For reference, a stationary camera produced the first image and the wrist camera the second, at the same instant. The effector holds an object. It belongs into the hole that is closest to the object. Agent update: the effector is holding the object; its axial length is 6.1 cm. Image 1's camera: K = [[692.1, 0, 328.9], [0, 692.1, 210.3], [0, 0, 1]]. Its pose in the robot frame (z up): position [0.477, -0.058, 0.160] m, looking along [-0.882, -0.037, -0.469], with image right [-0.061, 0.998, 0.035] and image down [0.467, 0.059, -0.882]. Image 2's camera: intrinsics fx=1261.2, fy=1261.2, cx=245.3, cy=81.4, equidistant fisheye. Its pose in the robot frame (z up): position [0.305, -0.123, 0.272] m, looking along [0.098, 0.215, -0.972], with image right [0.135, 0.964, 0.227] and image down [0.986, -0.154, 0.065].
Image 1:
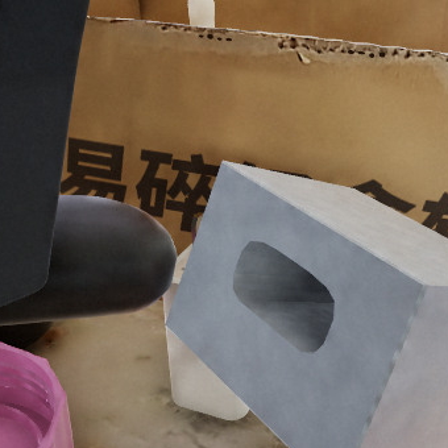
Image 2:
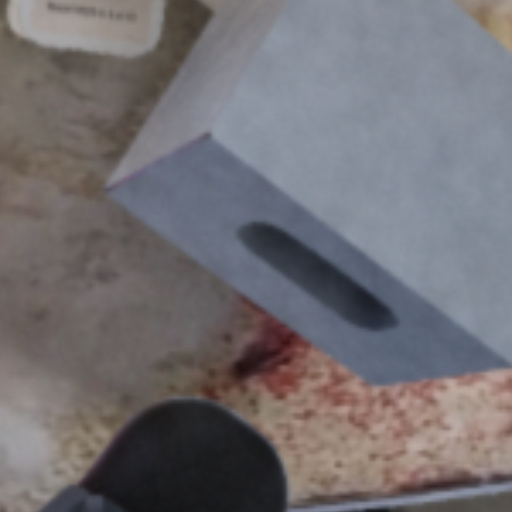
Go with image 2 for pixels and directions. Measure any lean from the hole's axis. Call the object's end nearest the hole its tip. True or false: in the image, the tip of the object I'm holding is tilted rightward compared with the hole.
True
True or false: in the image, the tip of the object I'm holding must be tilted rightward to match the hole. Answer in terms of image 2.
False
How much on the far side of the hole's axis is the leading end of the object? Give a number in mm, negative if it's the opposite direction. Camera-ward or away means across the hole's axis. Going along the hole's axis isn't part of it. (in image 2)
-7
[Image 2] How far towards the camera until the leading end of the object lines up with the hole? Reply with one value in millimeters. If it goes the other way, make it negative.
-7
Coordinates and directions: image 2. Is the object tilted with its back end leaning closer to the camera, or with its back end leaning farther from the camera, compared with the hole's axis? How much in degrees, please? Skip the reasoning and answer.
Farther, 6 degrees
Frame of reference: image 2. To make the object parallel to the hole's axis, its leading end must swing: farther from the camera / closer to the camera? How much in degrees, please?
Farther, 6 degrees
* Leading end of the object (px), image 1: x=162, y=248
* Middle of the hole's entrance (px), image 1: x=280, y=293
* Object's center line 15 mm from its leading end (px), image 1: x=77, y=251
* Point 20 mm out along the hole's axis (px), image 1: x=202, y=290
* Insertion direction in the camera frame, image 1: [0.67, 0.11, 0.73]
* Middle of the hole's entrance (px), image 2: x=318, y=278
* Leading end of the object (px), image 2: x=244, y=422
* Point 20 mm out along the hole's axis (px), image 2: x=264, y=380
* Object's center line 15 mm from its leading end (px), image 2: x=185, y=501
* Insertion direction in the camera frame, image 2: [0.45, -0.75, 0.49]
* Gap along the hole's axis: 30 mm
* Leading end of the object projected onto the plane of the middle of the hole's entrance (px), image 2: x=327, y=264
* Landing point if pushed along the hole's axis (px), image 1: x=283, y=259
